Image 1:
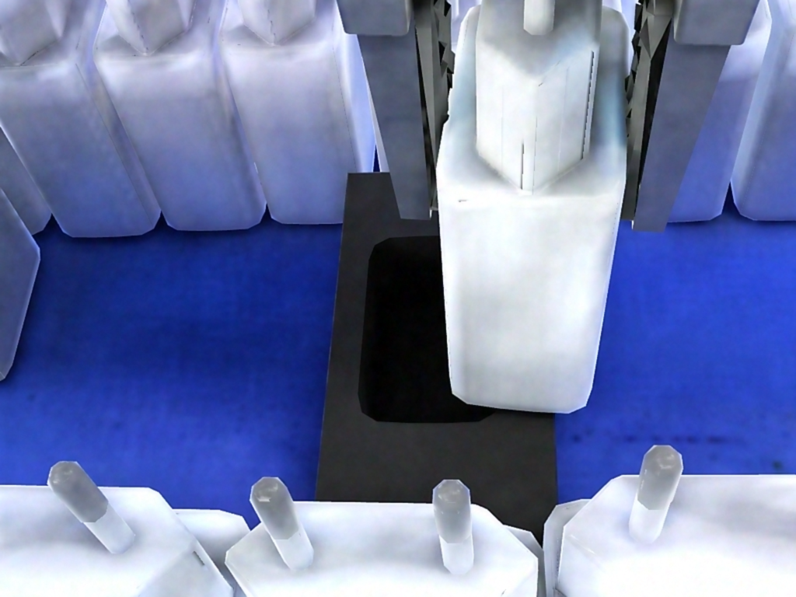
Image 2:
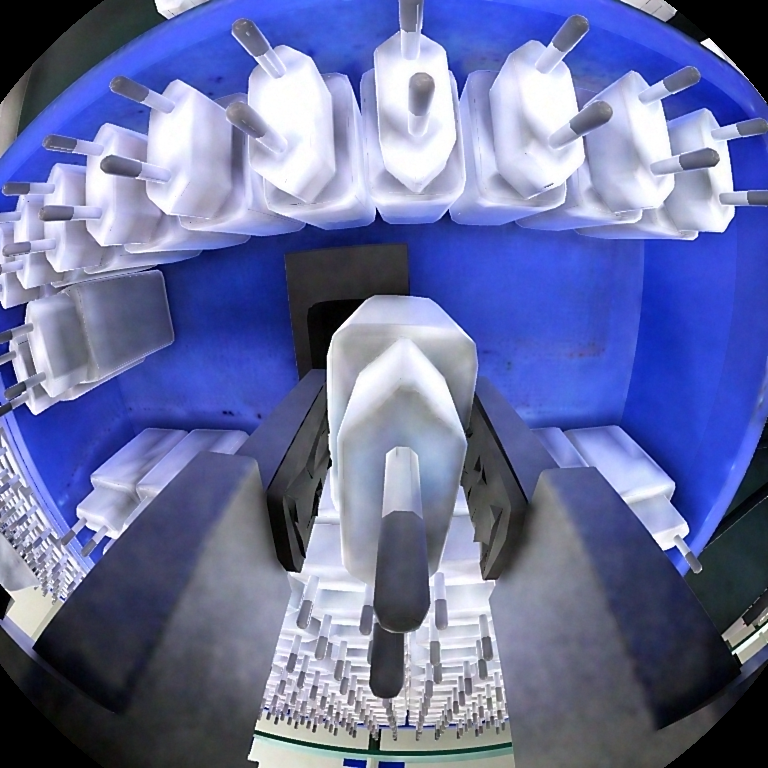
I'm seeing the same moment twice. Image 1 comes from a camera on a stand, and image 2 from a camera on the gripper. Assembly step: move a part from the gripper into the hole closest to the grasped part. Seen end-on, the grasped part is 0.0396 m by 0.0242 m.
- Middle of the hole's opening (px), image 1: (431, 323)
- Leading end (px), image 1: (526, 316)
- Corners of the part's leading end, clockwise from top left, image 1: (470, 226), (598, 234), (589, 420), (445, 406)
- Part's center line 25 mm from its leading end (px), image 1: (530, 228)
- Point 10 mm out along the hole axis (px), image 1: (427, 292)
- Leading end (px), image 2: (398, 356)
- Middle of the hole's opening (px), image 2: (347, 359)
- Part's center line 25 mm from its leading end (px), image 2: (398, 382)
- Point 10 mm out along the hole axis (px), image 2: (341, 369)
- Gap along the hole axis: 1 mm
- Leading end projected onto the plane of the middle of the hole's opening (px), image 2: (398, 355)
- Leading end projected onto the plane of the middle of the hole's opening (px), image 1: (526, 318)
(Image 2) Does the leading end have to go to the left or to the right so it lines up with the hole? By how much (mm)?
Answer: Left, 16 mm
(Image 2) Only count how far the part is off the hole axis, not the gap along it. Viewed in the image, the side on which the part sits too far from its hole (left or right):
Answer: Right
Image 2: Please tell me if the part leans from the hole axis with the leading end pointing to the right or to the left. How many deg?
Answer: Left, 1°
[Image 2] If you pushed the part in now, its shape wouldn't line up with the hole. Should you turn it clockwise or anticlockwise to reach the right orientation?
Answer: Turn it anticlockwise.
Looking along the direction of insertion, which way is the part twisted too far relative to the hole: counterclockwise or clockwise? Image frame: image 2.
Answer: clockwise
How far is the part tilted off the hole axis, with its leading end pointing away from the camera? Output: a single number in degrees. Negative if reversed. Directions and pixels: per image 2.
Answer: 1
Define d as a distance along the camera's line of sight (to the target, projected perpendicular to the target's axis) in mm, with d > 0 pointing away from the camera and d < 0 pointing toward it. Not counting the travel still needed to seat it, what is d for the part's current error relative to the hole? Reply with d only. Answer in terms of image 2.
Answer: -7
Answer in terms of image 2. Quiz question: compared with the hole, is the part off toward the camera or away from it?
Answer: Toward it
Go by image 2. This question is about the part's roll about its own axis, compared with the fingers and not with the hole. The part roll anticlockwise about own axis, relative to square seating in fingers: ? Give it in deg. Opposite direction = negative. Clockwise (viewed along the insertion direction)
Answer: -1
